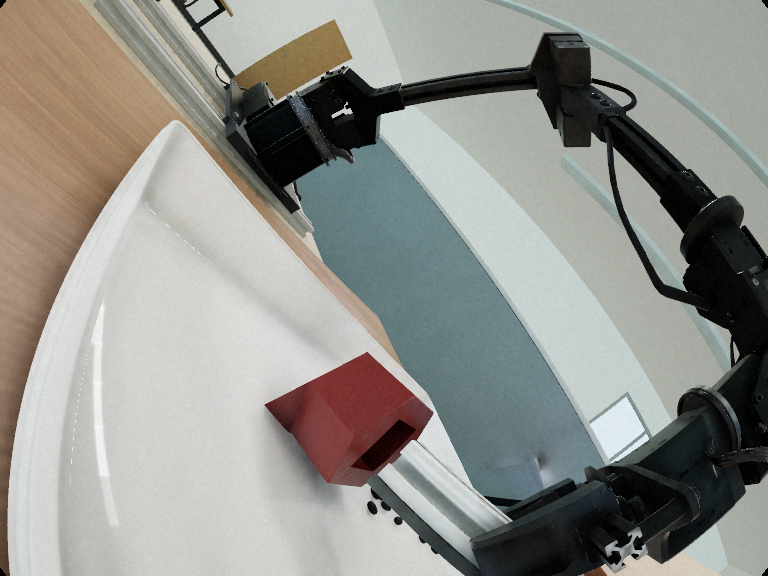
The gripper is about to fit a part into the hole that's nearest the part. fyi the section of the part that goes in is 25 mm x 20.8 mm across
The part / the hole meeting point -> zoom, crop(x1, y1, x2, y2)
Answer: crop(330, 350, 520, 540)
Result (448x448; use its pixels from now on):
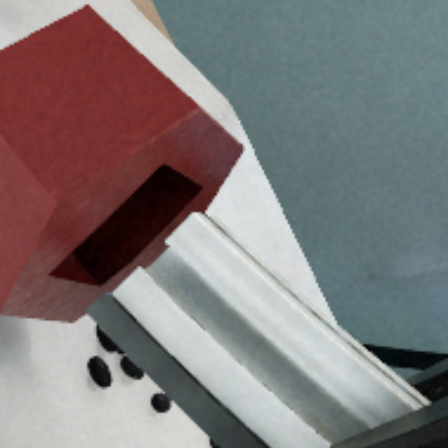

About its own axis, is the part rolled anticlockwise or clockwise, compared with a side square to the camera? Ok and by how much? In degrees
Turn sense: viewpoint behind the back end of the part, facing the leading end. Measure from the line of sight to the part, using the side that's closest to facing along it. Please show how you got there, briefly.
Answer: Across its leading end, its midline runs from [104, 307] to [202, 211]
Square to the camera, that would run from [101, 307] to [204, 213]
So it's rolled about 12° anticlockwise
Final answer: 12° anticlockwise

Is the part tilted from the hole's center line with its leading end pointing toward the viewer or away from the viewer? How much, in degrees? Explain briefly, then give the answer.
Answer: If it were straight, the part would be seen about 71° from end-on
It's seen about 79° from end-on
Its back end leans 79 - 71 = 8° away from the viewer, so its leading end points toward the viewer
Final answer: 8° toward
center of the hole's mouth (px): [130, 230]
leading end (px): [153, 261]
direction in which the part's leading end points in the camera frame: [-0.67, -0.51, 0.54]
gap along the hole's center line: 8.2 mm
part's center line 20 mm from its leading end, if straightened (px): [231, 339]
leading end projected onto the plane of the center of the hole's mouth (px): [124, 230]
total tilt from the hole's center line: 8°
